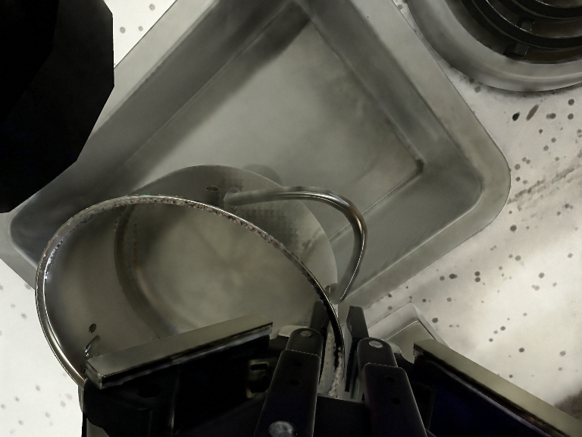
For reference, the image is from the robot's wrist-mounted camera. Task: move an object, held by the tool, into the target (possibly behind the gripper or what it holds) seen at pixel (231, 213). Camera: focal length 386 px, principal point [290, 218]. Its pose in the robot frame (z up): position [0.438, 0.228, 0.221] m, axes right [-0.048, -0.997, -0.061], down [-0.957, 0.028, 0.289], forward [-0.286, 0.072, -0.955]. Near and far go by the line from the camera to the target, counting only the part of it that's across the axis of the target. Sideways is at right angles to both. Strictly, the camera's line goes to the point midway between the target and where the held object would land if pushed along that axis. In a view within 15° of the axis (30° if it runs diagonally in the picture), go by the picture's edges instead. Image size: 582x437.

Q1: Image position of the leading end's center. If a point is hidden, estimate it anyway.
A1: [230, 264]
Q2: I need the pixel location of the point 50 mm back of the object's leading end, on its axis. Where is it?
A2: [195, 324]
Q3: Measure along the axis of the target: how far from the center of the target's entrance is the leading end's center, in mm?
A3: 8.2 mm
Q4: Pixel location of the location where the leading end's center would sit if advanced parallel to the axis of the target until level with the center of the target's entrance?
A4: [233, 258]
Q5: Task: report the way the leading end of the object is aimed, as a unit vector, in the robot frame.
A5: [0.14, -0.11, -0.98]
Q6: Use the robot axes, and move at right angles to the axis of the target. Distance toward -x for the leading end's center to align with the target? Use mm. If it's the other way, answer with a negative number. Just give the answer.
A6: -26.5
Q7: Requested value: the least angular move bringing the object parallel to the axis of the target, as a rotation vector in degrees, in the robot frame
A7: [6, 8, 0]
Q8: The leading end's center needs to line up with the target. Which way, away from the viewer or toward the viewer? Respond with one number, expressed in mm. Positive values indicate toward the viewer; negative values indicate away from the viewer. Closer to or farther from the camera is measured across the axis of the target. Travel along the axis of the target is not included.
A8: +22.5
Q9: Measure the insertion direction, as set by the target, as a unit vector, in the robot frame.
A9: [0.00, 0.00, -1.00]
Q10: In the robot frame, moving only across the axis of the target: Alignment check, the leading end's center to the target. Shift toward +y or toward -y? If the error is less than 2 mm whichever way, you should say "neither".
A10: neither
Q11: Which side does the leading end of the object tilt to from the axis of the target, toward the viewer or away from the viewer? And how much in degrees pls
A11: Toward, 10°
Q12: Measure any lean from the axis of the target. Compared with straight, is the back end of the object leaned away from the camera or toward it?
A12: Away from the camera
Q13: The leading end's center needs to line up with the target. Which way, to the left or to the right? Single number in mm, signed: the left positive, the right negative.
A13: +14.0
